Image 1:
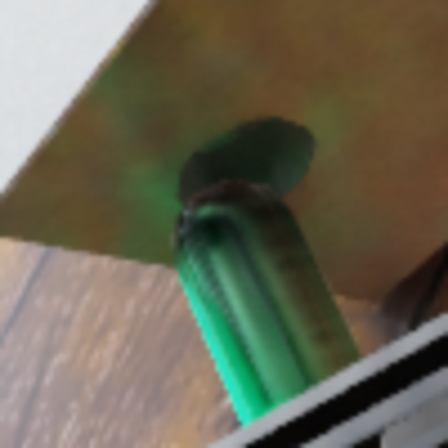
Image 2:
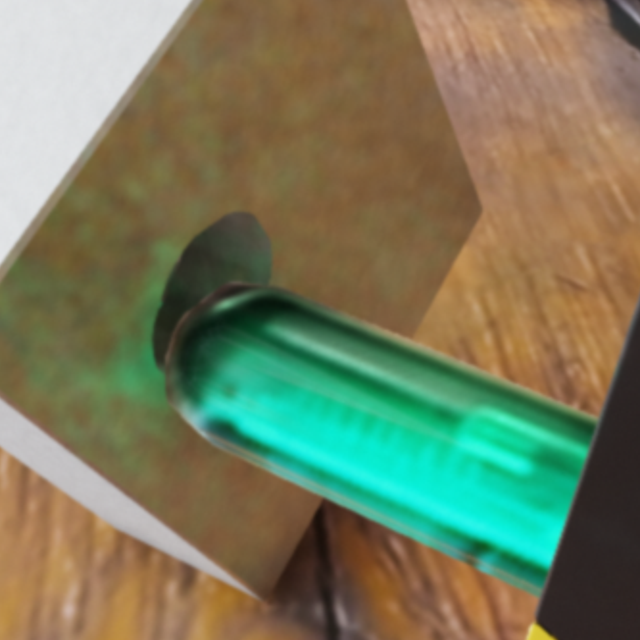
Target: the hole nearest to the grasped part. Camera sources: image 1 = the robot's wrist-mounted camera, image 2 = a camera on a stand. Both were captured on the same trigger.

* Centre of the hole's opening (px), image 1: (246, 170)
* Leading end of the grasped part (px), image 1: (216, 201)
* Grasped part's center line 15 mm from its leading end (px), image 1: (254, 285)
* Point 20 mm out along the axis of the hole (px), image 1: (297, 283)
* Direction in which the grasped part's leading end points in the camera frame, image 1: [-0.38, -0.85, 0.36]
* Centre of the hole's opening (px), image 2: (215, 300)
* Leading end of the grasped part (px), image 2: (191, 339)
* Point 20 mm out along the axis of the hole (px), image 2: (362, 360)
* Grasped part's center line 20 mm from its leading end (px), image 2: (342, 407)
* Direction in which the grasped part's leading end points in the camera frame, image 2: [-0.89, -0.33, 0.31]
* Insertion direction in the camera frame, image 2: [-0.89, -0.31, 0.34]
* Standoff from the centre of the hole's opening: 1 mm
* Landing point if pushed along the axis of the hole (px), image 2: (182, 336)
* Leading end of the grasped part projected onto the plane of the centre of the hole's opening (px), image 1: (213, 194)
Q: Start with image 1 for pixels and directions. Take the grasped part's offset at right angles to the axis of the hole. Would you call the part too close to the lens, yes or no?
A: No
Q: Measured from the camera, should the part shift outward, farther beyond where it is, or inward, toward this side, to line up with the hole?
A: Inward
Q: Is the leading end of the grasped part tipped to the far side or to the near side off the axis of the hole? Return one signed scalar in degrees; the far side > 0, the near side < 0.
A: -1.9
